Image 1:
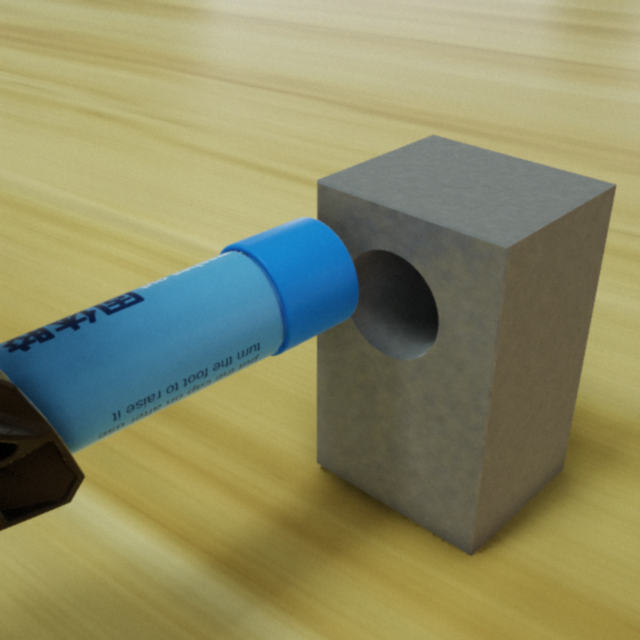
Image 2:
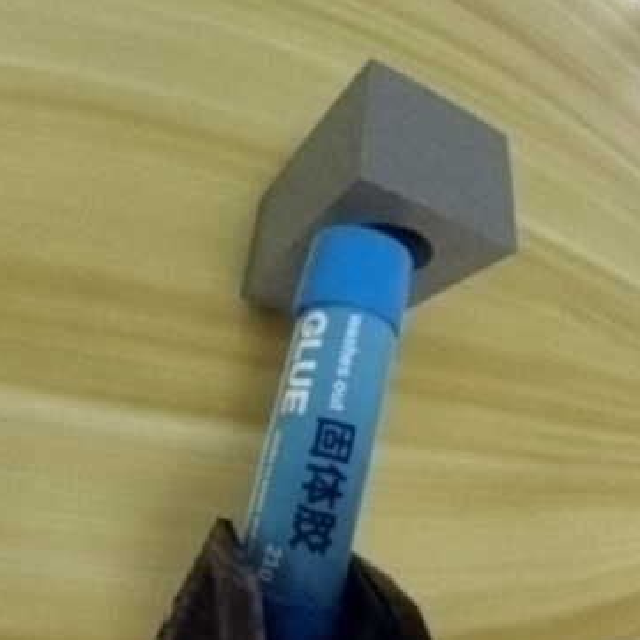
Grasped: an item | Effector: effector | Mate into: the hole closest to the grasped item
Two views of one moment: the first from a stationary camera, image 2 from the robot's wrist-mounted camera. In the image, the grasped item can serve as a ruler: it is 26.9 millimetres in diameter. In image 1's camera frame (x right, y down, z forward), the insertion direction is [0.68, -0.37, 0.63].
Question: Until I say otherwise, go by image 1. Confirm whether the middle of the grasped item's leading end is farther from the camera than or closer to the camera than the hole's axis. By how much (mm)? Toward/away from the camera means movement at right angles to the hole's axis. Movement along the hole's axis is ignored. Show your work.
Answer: Image 1: leading end at (321, 269), hole at (389, 305)
Image 2: leading end at (362, 255), hole at (385, 250)
Let g be the gap along the axis, d the offset away from image 1's camera, and s the offset downward in image 1
s ≈ -15.0 mm
In image 1 it looks 9.7 mm out along the axis: 0.72 g + 0.69 d + 0.03 s = 9.7
In image 2 it looks -5.8 mm across the axis (right is positive): -0.99 d + 0.15 s = -5.8
Solving: g = 10.7 mm, d = 3.6 mm
=> 3.6 mm farther

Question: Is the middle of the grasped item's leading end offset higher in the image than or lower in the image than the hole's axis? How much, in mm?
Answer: 15.0 mm higher

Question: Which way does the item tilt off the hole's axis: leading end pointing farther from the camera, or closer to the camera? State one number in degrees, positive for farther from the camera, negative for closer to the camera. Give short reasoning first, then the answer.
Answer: Leading end at (321, 269)
50 mm back along its center line: (134, 354)
If it were straight, that would be at (147, 354)
The difference has a component of 13.5 px farther from the camera
At about 2.41 px/mm, that's 13.5 / 2.41 = 5.6 mm
Its rear end leans asin(5.6 / 50) = 6° that way, so its leading end points closer to the camera
=> -6
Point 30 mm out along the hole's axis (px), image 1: (301, 355)
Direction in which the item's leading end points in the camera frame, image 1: [0.75, -0.37, 0.54]
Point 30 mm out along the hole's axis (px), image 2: (377, 345)
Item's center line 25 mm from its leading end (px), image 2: (342, 342)
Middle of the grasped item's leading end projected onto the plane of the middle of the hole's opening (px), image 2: (365, 221)
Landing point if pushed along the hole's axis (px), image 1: (351, 255)
